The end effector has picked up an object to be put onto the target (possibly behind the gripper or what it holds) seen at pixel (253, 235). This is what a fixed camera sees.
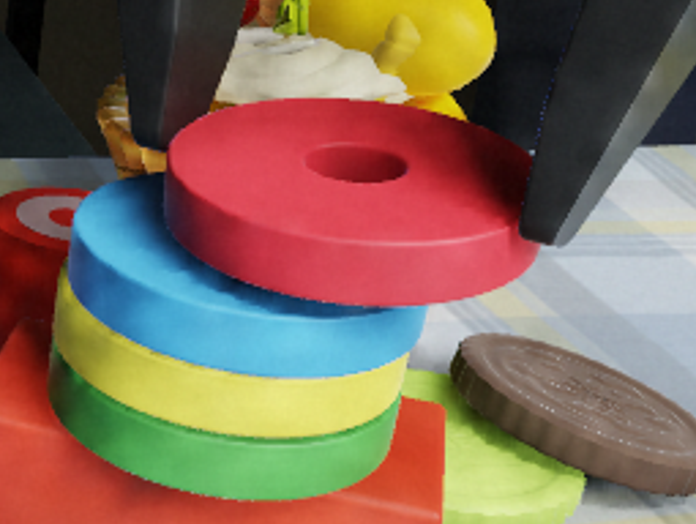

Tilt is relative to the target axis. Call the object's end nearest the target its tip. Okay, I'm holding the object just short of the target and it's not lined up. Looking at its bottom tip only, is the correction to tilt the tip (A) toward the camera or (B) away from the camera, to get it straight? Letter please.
A

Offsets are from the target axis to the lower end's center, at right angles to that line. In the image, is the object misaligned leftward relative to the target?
No

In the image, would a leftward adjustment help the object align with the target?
Yes

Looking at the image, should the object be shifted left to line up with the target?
Yes

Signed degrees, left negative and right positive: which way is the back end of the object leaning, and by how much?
-4°

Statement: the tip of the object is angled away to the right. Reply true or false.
true

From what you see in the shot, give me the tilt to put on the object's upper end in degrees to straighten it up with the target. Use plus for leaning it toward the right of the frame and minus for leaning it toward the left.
4°
